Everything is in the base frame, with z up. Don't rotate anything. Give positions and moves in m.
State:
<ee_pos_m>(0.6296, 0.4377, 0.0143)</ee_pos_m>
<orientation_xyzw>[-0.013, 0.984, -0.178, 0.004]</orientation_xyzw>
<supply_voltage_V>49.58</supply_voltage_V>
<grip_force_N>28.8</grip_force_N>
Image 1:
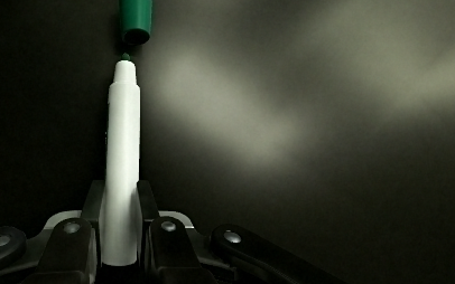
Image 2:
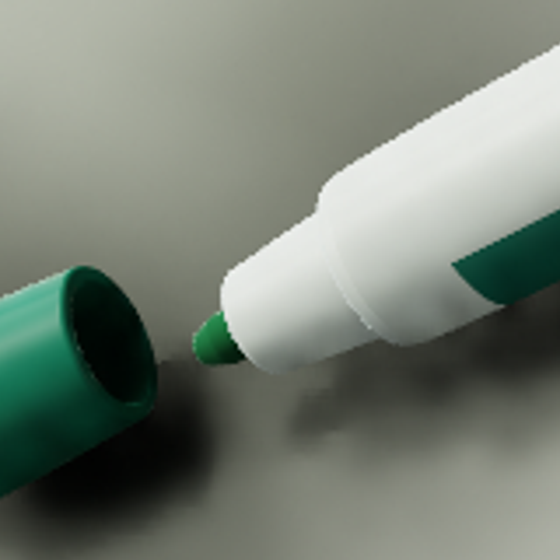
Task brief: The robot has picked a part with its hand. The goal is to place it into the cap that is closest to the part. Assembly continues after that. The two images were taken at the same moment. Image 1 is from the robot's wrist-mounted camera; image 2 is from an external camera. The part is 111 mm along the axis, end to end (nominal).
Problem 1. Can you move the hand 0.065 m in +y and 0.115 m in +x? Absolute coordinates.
(0.7446, 0.5027, 0.0143)
